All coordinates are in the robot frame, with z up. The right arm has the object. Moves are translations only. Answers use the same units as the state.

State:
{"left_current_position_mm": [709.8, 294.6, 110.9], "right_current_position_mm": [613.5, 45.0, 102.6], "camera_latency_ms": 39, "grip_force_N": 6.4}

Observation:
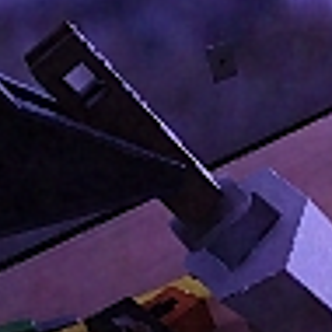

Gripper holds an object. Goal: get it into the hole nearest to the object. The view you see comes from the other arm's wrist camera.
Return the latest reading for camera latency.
39 ms
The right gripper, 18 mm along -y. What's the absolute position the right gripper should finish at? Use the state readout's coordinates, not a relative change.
[613.5, 27.0, 102.6]
